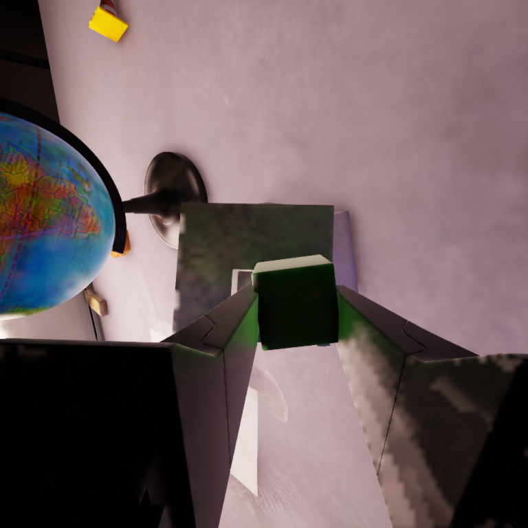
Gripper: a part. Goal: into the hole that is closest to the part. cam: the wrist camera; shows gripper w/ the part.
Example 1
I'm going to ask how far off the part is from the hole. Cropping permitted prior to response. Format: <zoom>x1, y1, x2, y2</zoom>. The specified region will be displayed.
<zoom>160, 180, 400, 420</zoom>
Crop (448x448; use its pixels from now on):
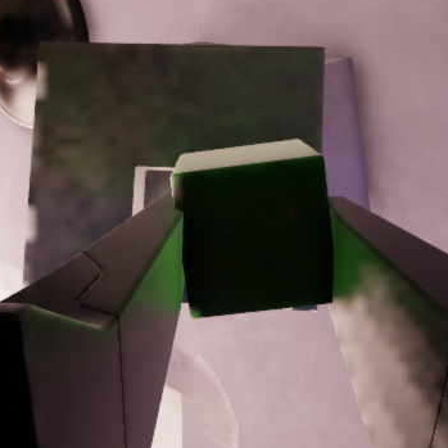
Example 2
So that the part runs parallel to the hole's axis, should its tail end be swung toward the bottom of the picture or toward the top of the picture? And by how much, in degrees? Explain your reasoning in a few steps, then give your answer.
Leading end at (246, 205)
20 mm back along its center line: (252, 229)
If it were straight, that would be at (246, 205)
The difference has a component of 23.6 px toward the bottom of the picture
At about 5.31 px/mm, that's 23.6 / 5.31 = 4.4 mm
Its tail end leans asin(4.4 / 20) = 13° that way, so its leading end points toward the top of the picture
Answer: 13 degrees up
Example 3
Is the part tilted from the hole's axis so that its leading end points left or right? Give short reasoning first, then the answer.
Leading end at (246, 205)
20 mm back along its center line: (252, 229)
If it were straight, that would be at (246, 205)
The difference has a component of 5.8 px right
At about 5.31 px/mm, that's 5.8 / 5.31 = 1.1 mm
Its tail end leans asin(1.1 / 20) = 3° that way, so its leading end points left
Answer: left
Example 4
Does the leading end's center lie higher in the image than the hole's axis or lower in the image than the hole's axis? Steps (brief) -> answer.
Leading end at (246, 205), hole at (181, 217)
Gap along the axis ≈ 28.8 mm
Pushed straight in, it lands at (246, 204)
Its miss has a component of 12.9 px toward the top of the picture
Scale that way ≈ 3.6 px/mm
Offset = 12.9 / 3.6 = 3.6 mm
Answer: higher
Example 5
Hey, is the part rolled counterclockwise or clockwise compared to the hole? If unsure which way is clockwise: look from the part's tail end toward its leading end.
counterclockwise
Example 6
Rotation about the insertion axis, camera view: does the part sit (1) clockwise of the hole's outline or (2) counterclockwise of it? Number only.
2
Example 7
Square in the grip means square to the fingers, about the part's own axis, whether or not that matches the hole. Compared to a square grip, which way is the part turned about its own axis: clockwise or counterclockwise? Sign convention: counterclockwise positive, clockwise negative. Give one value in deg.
+9
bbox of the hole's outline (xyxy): [129, 166, 232, 270]
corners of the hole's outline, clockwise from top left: (134, 166), (232, 170), (228, 270), (129, 264)
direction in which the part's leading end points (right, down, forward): [0.04, -0.14, 0.99]
